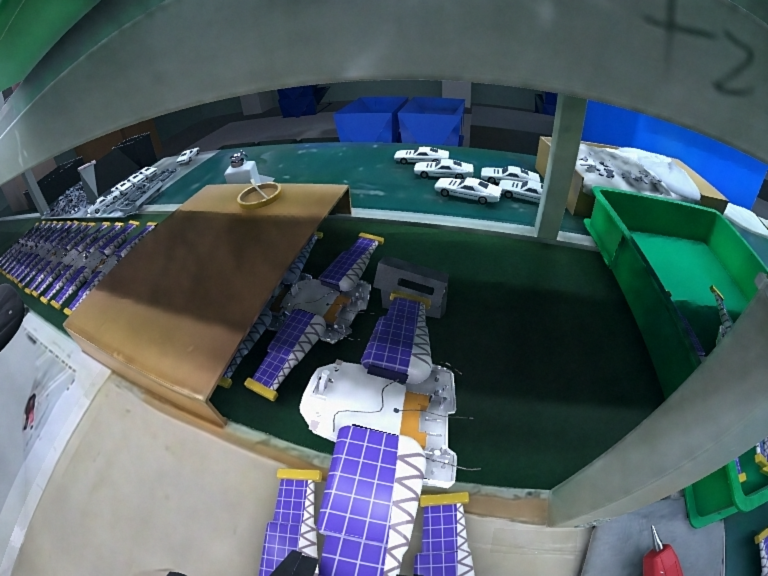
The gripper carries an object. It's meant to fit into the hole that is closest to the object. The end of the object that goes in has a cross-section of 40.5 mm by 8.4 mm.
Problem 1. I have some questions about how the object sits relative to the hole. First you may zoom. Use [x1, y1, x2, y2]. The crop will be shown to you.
[340, 270, 480, 410]
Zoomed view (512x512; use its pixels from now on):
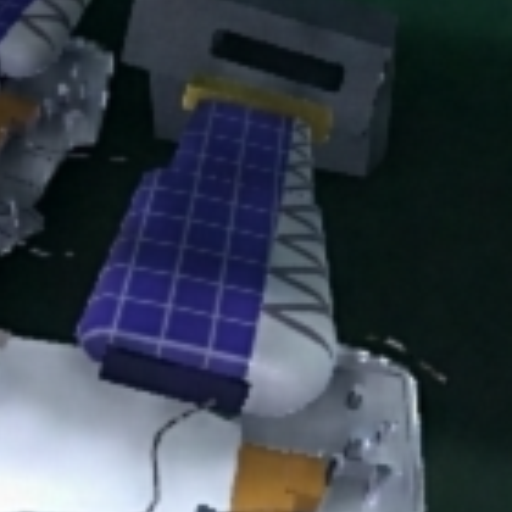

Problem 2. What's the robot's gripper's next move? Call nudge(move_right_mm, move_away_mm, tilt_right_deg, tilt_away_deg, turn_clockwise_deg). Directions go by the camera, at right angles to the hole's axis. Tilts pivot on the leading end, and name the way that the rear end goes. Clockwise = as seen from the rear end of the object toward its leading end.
nudge(0.1, 1.6, -7, -2, -1)
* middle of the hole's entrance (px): (277, 60)
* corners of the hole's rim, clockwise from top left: (215, 26), (347, 66), (338, 94), (208, 55)
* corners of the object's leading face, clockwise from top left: (192, 68), (333, 105), (325, 130), (186, 93)
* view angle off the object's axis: 28 degrees
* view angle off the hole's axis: 23 degrees
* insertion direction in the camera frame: [0.24, -0.36, 0.90]

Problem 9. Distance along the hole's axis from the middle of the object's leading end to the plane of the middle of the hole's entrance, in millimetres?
Hard to tell at this size: probably 7 to 45 mm. A closer look would settle it.
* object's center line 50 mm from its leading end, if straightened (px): (224, 179)
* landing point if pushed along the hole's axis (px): (278, 56)
